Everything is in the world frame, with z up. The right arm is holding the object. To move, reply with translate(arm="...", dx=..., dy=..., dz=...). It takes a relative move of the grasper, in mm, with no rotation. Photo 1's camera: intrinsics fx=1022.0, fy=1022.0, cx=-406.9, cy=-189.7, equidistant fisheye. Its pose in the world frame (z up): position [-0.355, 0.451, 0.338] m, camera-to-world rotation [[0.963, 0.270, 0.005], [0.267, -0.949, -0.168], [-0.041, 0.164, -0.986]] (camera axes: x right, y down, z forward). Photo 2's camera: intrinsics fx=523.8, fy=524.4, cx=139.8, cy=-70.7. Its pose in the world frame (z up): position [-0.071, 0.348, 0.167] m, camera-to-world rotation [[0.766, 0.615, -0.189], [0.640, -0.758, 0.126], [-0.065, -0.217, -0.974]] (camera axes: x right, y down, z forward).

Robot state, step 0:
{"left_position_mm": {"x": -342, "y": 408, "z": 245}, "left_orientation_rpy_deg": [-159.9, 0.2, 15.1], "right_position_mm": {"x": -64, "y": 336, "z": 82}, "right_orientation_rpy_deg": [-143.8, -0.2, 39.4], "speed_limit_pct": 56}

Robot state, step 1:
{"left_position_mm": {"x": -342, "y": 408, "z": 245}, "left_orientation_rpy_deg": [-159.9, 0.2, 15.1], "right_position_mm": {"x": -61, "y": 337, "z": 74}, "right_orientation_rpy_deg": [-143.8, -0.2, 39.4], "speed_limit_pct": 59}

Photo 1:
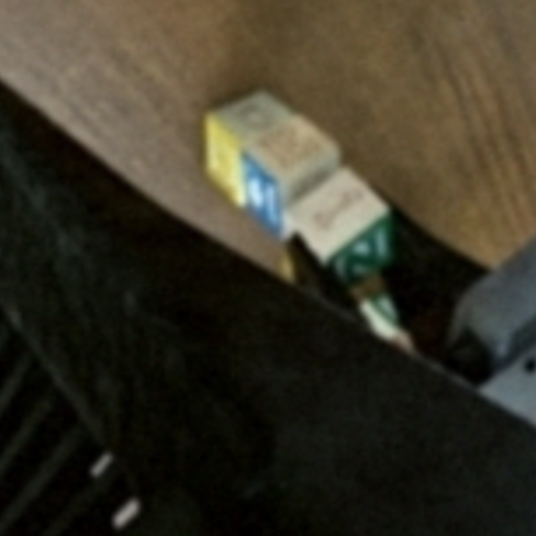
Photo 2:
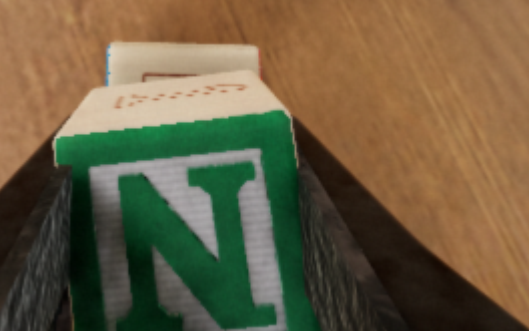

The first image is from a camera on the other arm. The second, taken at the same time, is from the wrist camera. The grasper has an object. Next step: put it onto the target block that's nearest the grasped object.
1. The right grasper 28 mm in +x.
translate(arm="right", dx=28, dy=0, dz=0)

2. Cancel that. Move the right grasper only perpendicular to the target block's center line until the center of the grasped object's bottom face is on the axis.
translate(arm="right", dx=-4, dy=5, dz=0)
